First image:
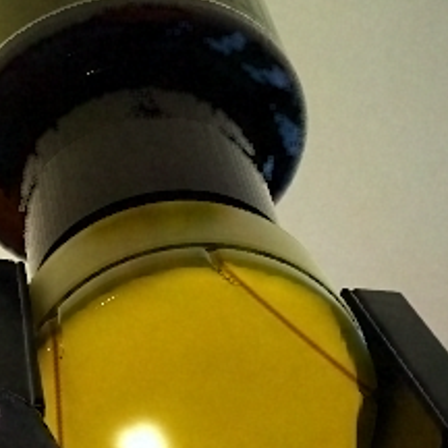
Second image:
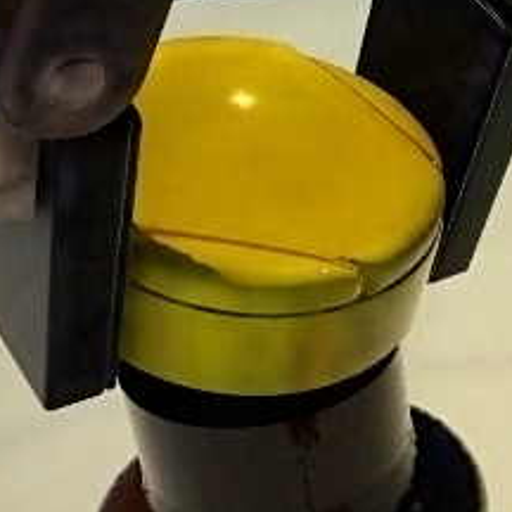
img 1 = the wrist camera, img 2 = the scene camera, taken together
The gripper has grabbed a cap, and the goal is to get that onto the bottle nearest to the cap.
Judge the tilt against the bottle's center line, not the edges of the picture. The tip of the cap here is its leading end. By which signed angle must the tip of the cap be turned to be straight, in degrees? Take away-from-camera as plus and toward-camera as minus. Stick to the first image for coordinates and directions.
-18°
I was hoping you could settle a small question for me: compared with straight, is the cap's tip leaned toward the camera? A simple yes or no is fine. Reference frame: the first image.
No
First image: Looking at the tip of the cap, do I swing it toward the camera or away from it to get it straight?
Toward
